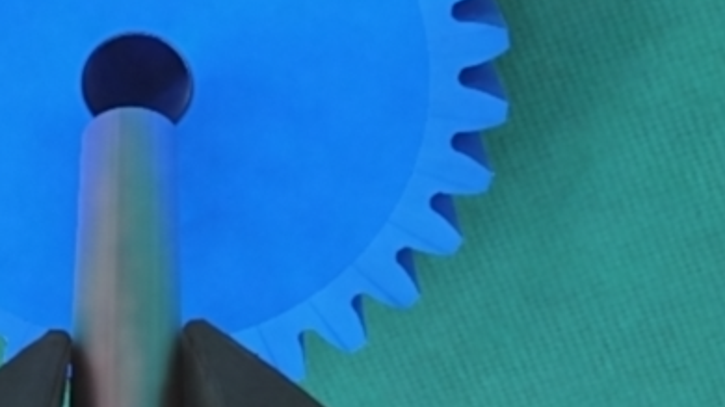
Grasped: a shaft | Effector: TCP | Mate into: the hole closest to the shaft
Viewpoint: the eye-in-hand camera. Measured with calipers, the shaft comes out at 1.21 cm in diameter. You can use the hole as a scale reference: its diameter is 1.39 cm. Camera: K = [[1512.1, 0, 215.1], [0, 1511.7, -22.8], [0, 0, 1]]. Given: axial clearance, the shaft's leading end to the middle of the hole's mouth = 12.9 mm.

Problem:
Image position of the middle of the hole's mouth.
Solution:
(137, 85)
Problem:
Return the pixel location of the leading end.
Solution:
(130, 139)
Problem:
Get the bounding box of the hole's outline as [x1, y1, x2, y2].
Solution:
[84, 35, 190, 134]
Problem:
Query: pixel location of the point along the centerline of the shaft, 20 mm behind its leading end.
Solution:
(128, 268)
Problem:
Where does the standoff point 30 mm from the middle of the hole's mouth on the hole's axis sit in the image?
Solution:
(113, 178)
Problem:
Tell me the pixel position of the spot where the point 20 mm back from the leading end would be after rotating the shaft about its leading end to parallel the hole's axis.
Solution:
(113, 207)
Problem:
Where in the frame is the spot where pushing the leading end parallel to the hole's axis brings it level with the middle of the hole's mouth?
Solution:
(139, 102)
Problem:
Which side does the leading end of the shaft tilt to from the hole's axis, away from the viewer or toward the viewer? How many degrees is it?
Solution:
Toward, 23°
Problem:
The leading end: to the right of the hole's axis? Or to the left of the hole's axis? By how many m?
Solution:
Right, 0.001 m
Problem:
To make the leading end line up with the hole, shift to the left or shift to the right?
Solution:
Left
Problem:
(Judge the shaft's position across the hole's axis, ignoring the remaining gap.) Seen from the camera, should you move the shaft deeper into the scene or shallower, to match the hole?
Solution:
Shallower
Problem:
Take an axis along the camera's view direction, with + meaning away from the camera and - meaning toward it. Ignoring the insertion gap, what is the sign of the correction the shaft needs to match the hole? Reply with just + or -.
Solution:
-
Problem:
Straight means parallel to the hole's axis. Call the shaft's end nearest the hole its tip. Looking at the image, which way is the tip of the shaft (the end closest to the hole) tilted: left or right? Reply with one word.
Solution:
left
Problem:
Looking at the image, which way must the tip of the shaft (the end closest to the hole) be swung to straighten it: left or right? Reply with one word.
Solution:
right
